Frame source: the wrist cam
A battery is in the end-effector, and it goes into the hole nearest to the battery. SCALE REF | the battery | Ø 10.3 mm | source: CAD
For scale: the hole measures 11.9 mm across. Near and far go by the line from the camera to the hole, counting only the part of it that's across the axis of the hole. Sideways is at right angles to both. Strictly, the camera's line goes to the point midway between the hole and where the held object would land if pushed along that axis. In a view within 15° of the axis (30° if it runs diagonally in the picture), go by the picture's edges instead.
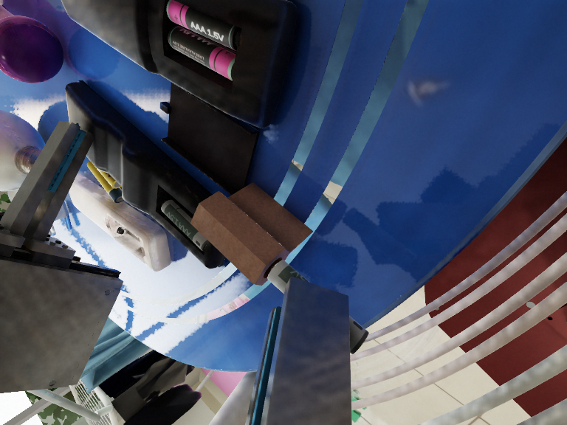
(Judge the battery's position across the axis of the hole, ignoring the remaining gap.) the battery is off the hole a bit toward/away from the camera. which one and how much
toward, 7.4 mm
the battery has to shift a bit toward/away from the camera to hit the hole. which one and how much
away, 7.4 mm
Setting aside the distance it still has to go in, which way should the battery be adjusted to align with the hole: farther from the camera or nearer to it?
Farther
